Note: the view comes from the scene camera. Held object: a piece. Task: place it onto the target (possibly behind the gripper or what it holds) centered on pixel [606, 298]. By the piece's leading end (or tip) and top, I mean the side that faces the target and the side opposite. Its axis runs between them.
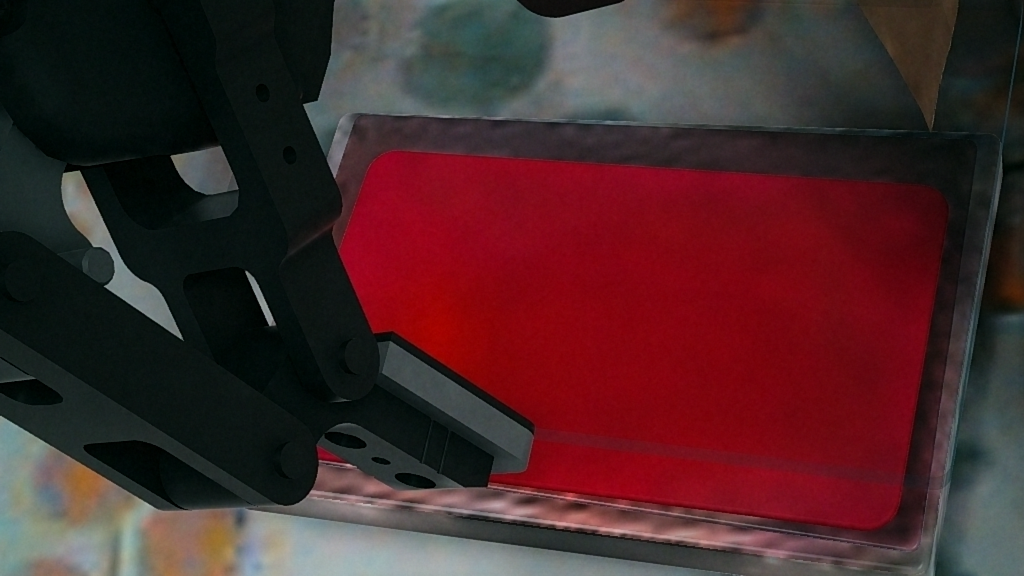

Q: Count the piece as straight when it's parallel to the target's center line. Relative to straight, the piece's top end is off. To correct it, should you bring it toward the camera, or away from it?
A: away

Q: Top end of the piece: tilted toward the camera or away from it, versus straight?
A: Toward

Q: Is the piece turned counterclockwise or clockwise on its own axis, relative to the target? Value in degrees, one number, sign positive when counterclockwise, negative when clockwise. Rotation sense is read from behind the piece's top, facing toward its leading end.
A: 1

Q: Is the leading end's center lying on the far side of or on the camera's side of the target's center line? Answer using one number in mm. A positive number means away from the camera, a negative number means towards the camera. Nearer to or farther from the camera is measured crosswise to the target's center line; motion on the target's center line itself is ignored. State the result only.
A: 1

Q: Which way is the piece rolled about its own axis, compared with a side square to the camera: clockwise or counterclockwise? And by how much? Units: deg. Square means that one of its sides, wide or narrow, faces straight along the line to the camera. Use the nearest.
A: 28° clockwise

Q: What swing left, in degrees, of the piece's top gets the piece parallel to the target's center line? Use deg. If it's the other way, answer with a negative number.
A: 1
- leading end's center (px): (600, 204)
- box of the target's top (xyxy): [236, 97, 981, 549]
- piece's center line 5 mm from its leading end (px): (595, 189)
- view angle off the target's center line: 32°
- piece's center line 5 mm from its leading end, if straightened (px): (594, 187)
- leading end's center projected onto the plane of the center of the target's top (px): (630, 285)
